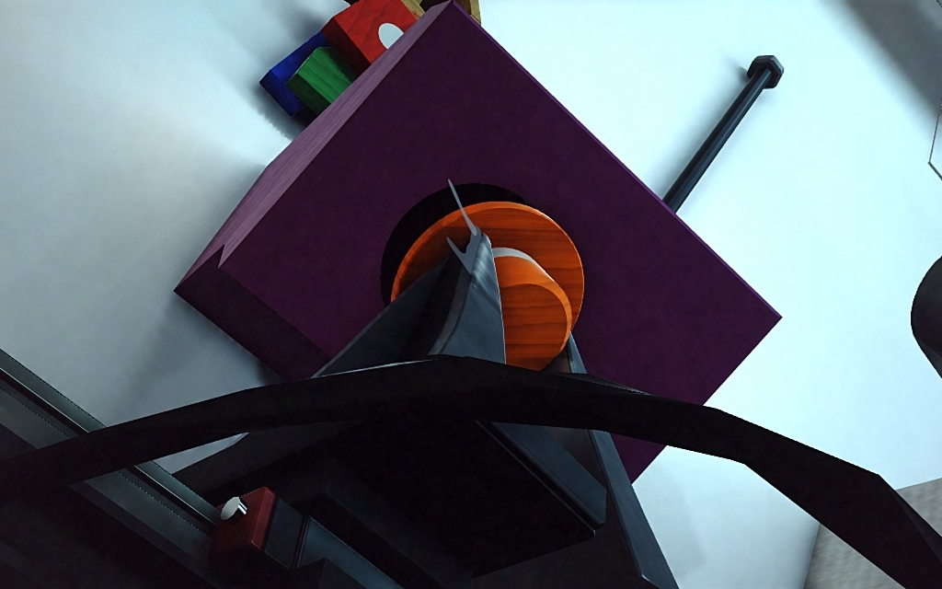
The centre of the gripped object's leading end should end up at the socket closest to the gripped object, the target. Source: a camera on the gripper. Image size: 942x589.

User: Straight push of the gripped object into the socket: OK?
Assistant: Not yet. Tilt the gripped object's rear end 8 degrees left and 12 degrees up in the image, pivoting on its leading end. Shift the gripped object 0.9 mm right. Then push it straight in.
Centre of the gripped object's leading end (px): (486, 295)
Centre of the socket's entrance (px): (472, 275)
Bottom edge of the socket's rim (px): (472, 365)
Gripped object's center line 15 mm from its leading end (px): (515, 330)
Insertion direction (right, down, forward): [-0.18, -0.21, 0.96]
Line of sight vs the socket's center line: 15 degrees
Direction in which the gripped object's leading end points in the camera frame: [-0.31, -0.40, 0.86]
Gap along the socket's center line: 19.1 mm
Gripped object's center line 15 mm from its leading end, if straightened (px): (503, 314)
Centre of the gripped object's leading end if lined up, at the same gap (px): (491, 296)
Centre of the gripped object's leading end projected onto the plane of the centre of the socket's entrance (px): (468, 274)
